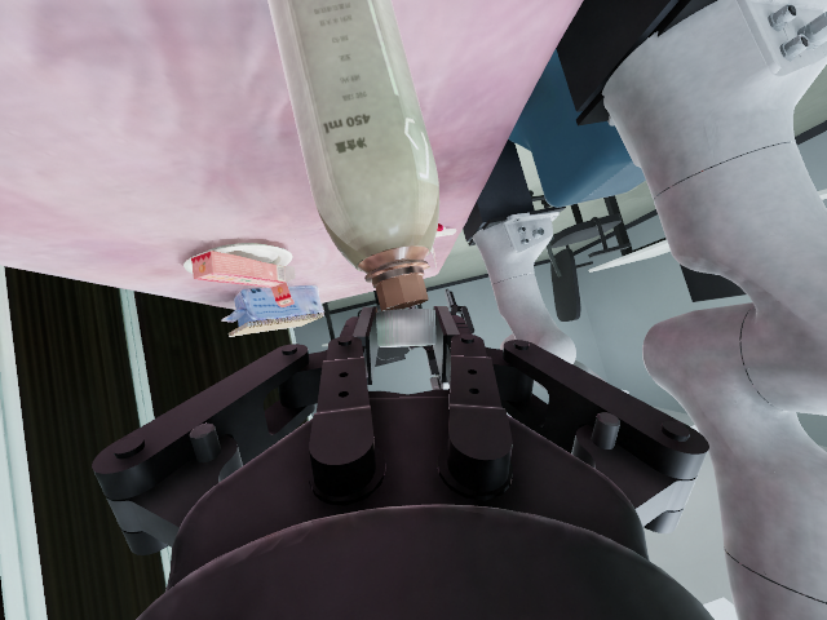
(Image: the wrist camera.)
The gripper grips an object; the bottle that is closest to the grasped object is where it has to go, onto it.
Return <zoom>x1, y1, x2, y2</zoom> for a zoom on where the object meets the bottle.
<zoom>360, 250, 490, 380</zoom>
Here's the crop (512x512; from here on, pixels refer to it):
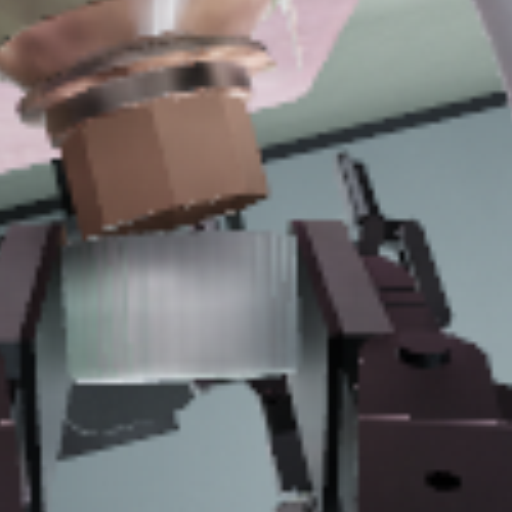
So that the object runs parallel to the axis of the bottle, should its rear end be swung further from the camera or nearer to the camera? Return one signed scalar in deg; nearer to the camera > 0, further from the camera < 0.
0
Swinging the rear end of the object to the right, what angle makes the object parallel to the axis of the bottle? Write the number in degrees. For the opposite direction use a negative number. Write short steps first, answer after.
Leading end at (180,243)
10 mm back along its center line: (183,325)
If it were straight, that would be at (199,322)
The difference has a component of 16.4 px to the left
At about 8.23 px/mm, that's 16.4 / 8.23 = 2.0 mm
Its rear end leans asin(2.0 / 10) = 12° that way, so its leading end points to the right
Answer: 12
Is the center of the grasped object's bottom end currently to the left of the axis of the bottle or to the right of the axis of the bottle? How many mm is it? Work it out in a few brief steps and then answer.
Leading end at (180,243), bottle at (177,218)
Gap along the axis ≈ 3.0 mm
Pushed straight on, it lands at (174,219)
Its miss has a component of 3.3 px to the left
Scale that way ≈ 8.17 px/mm
Offset = 3.3 / 8.17 = 0.4 mm
Answer: 0.4 mm left
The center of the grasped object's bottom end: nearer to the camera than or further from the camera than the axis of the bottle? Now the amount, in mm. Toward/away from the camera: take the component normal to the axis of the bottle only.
Hard to tell from this view: somewhere between 8.0 mm nearer and 15.0 mm further. I'd look again from closer, or from another side.
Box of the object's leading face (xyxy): [62, 230, 297, 254]
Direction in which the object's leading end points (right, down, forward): [-0.04, -0.99, 0.10]
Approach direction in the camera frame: [-0.24, -0.97, 0.09]
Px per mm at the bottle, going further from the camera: 0.9
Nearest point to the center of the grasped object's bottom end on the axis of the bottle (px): (183,242)
